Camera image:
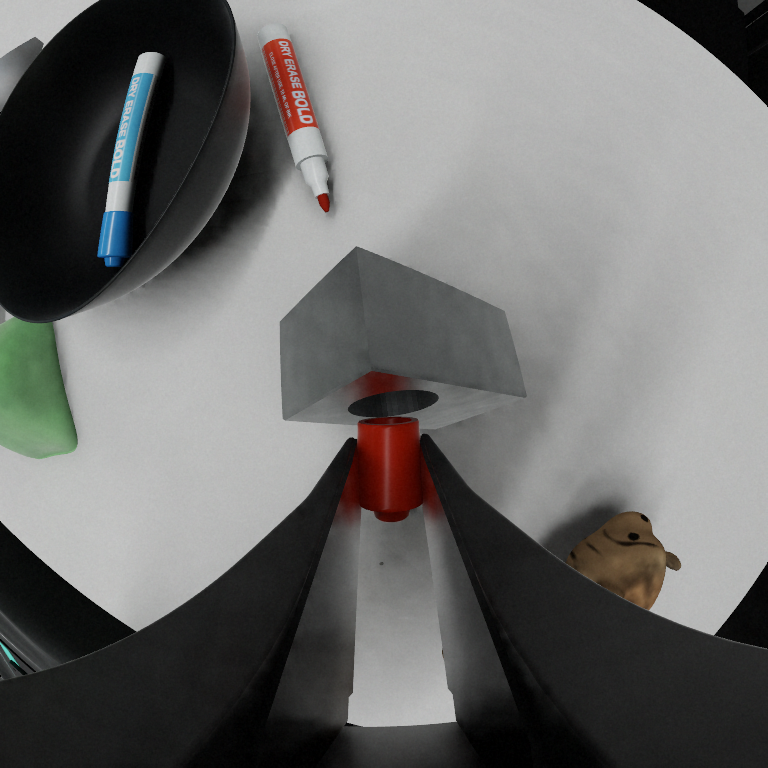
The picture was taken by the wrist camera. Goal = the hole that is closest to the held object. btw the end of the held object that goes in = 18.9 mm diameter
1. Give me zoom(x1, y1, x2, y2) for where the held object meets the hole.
zoom(290, 360, 480, 550)
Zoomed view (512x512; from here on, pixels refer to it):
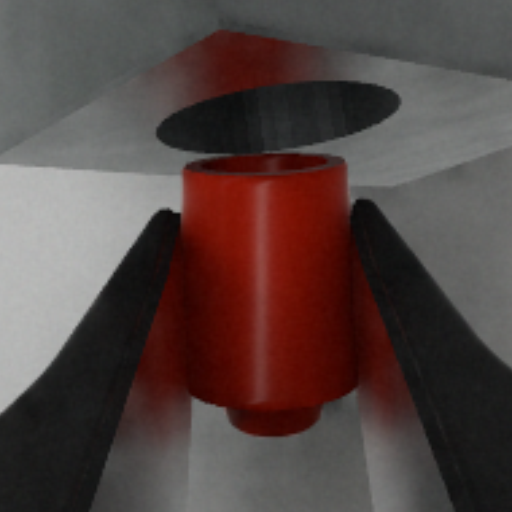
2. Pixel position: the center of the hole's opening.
[278, 121]
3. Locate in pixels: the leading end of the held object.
[264, 163]
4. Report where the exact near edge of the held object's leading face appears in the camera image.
[261, 175]
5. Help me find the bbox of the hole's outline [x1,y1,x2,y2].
[155, 80, 401, 153]
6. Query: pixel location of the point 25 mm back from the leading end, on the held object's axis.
[273, 394]
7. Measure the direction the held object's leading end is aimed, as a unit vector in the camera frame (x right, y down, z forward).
[-0.04, -1.00, -0.04]
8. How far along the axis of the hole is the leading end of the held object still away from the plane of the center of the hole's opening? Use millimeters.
3.7 mm
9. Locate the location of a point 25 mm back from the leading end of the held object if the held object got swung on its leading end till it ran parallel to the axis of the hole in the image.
[297, 409]
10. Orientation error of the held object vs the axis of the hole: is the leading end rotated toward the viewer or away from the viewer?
Toward
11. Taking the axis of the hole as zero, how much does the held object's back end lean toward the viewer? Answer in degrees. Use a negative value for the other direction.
-21
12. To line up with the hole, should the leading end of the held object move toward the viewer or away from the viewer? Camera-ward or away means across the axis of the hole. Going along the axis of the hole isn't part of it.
Toward
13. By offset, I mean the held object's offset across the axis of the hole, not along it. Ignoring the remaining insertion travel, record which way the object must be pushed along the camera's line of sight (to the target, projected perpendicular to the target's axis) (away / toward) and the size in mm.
Toward, 1.6 mm
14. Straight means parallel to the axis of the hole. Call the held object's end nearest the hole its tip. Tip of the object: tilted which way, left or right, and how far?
5° to the right
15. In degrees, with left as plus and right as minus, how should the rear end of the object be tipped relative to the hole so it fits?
-5°
